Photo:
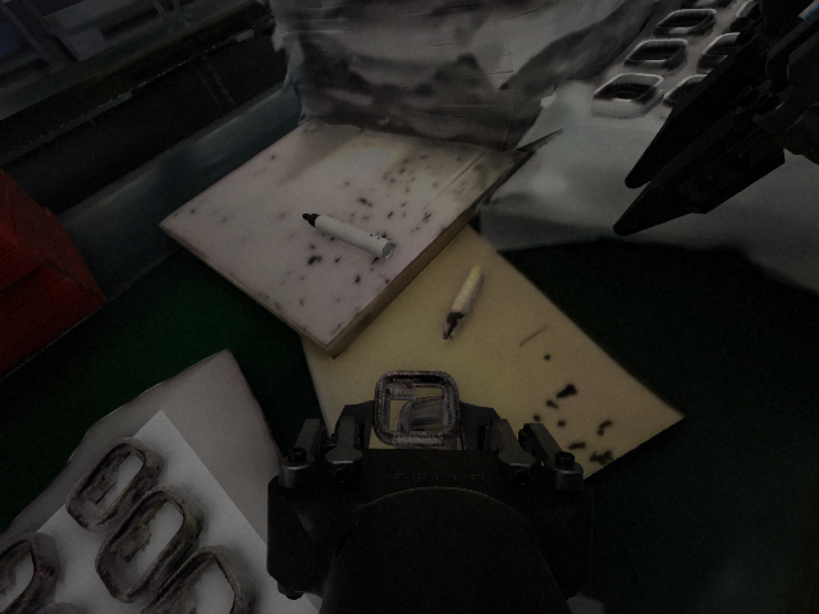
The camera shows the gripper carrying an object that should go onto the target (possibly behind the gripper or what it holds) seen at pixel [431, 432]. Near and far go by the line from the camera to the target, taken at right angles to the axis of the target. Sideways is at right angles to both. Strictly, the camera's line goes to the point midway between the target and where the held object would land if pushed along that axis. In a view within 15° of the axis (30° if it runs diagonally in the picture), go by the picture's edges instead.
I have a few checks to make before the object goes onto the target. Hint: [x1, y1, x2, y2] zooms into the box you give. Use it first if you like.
[320, 340, 490, 510]
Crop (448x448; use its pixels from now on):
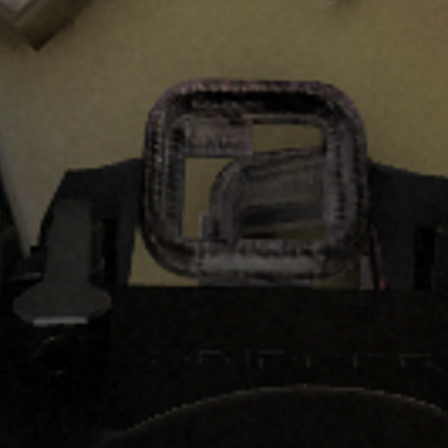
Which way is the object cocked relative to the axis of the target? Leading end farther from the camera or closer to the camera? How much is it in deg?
8.4° farther
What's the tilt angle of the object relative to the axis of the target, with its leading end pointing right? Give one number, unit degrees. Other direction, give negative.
-14.1
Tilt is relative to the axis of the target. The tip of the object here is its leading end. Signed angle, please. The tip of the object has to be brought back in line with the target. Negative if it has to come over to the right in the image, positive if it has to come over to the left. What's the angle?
-14.1°
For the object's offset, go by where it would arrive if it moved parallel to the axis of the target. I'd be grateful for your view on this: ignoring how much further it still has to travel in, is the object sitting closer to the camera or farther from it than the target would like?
farther
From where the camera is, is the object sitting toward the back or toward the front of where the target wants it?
back
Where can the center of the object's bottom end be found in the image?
(254, 185)
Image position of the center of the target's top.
(293, 243)
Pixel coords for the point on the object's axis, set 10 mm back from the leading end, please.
(256, 165)
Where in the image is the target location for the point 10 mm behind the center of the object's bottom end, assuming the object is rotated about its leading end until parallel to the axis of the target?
(243, 165)
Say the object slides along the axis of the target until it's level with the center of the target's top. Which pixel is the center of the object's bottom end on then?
(265, 205)
